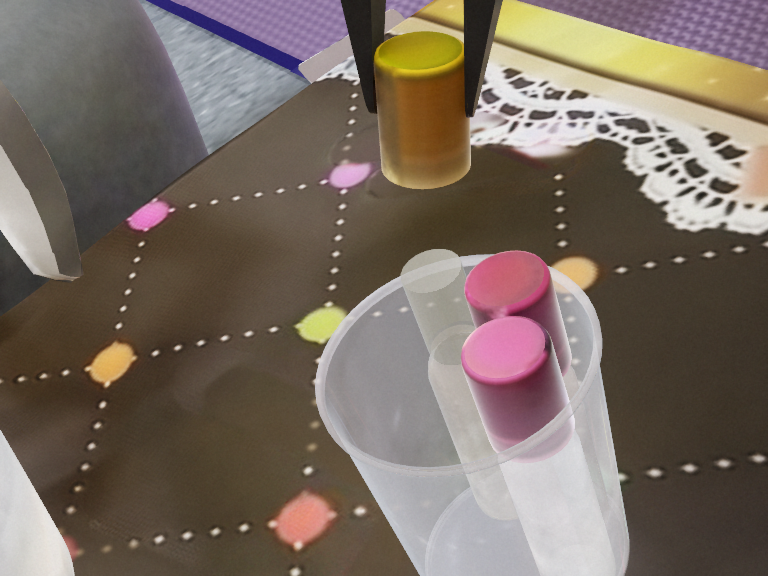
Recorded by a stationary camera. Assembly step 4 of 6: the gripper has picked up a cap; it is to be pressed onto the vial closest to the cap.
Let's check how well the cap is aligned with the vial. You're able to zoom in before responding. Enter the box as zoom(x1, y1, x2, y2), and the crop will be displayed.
zoom(190, 0, 600, 410)
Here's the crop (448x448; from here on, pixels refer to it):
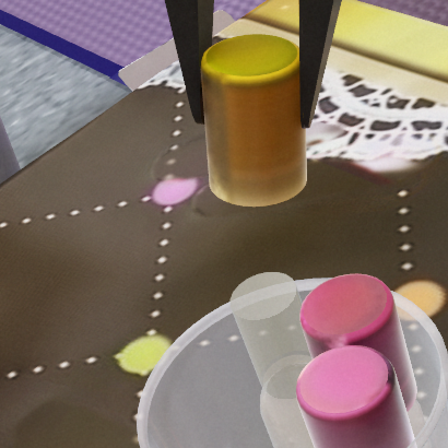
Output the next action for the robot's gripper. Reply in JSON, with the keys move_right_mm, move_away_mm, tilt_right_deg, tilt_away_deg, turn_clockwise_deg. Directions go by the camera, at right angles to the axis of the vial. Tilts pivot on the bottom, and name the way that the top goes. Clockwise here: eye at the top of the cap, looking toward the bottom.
{"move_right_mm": -5.8, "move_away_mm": -3.3, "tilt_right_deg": -13, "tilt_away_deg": -3, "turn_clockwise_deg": 0}
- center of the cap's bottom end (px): (258, 180)
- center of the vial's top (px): (263, 295)
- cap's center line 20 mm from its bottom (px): (252, 75)
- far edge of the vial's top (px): (256, 274)
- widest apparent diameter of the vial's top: 69 px
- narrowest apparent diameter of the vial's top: 44 px
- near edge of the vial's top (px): (270, 317)
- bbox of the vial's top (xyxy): [230, 271, 296, 319]
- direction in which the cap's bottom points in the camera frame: [0.07, 0.79, 0.61]
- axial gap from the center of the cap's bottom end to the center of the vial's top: 22.1 mm
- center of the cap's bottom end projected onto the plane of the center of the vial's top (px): (289, 273)
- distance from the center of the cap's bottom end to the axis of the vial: 6.7 mm
